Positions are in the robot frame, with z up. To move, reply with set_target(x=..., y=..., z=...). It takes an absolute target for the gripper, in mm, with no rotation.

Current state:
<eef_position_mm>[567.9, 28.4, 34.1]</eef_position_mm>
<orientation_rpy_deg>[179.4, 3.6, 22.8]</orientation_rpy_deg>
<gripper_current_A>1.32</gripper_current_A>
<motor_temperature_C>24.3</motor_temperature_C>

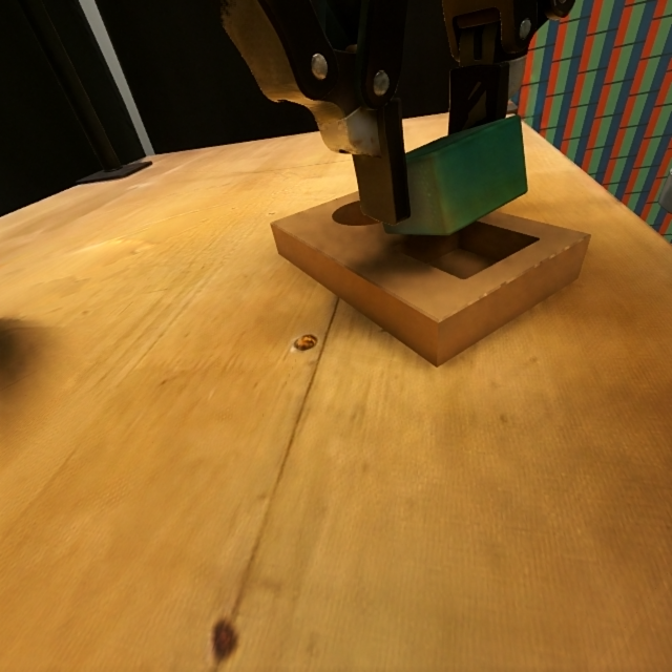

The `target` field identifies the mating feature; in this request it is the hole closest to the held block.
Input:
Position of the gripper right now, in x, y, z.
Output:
[567.9, 28.4, 34.1]
